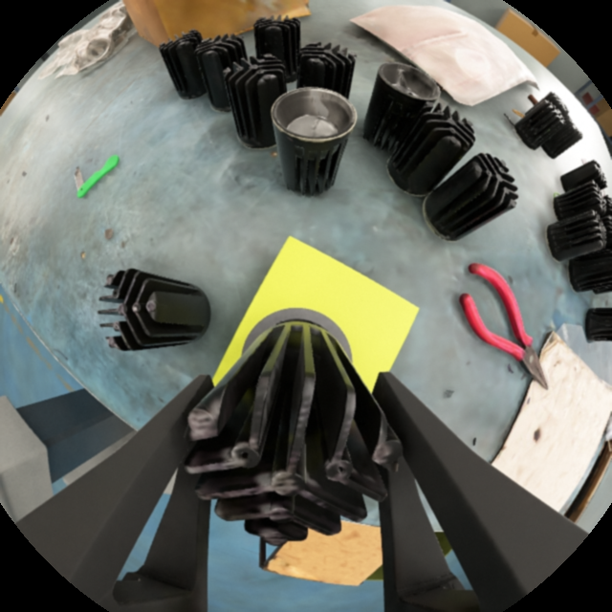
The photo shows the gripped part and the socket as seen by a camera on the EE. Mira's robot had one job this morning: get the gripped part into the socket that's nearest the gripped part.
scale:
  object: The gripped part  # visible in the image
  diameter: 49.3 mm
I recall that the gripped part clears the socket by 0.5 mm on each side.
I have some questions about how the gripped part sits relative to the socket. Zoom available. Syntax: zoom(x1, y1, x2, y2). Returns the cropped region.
zoom(150, 260, 450, 560)
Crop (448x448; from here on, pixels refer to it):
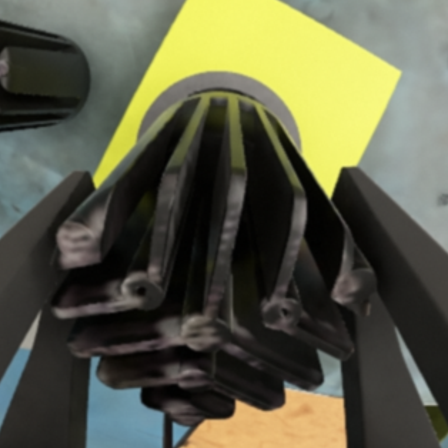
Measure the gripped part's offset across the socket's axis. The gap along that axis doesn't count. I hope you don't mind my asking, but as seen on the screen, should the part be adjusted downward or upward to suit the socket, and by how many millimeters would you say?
Upward, 1 mm
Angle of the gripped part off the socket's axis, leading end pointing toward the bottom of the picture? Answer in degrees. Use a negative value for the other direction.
-4
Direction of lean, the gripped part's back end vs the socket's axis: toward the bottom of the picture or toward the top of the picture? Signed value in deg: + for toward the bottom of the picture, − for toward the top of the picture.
4
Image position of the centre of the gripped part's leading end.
(218,170)
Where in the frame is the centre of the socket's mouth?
(218,155)
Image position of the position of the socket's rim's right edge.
(286,154)
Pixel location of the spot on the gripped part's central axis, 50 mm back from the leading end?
(212,246)
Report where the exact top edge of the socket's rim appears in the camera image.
(218,87)
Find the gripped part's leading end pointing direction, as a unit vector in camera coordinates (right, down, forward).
[-0.02, -0.02, 1.00]
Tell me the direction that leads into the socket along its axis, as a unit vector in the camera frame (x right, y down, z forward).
[-0.03, 0.06, 1.00]
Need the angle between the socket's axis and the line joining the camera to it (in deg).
10°
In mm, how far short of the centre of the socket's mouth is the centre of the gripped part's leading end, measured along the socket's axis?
Hard to tell from nearly end-on: roughly 12 to 27 mm. A side view would settle it.
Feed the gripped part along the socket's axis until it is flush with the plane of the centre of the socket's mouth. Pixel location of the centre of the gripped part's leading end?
(218,157)
